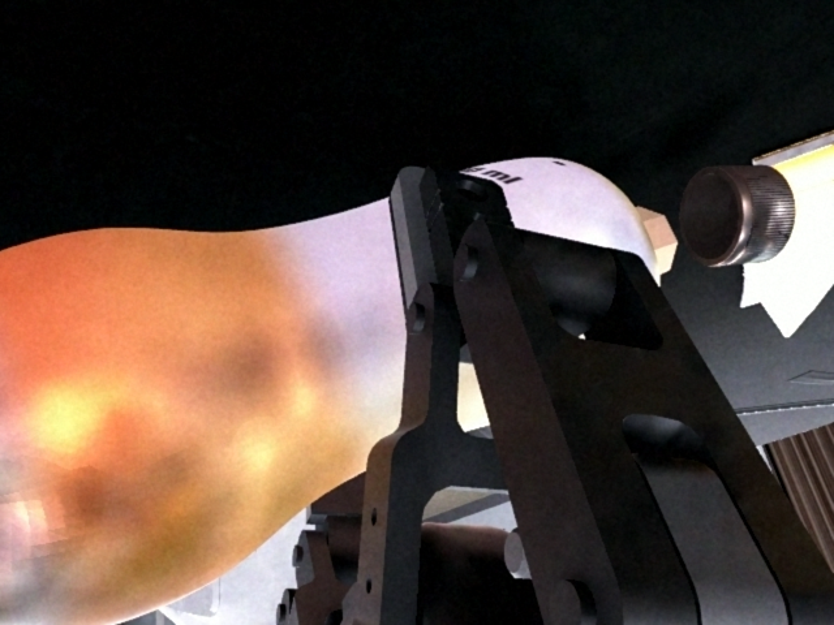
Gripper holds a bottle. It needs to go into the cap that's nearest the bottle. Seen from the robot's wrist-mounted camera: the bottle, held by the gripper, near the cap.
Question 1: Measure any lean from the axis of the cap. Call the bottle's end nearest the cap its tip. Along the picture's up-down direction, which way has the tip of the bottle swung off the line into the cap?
Upward
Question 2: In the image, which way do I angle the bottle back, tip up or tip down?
Tip down
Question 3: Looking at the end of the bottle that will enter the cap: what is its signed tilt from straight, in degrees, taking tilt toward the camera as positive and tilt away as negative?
-26°
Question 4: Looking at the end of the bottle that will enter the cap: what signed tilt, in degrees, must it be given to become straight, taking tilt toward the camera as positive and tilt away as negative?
26°
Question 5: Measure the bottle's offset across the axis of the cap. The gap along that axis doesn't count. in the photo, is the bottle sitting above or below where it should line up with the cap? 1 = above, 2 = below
2
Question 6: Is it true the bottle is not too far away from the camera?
No
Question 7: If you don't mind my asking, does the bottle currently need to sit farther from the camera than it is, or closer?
closer
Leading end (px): (642, 243)
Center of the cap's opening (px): (709, 216)
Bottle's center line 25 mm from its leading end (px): (598, 257)
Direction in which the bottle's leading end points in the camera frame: [0.75, -0.23, 0.62]
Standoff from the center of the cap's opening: 11 mm
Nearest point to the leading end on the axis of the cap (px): (677, 218)
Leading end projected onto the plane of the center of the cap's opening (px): (672, 242)
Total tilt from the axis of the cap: 28°
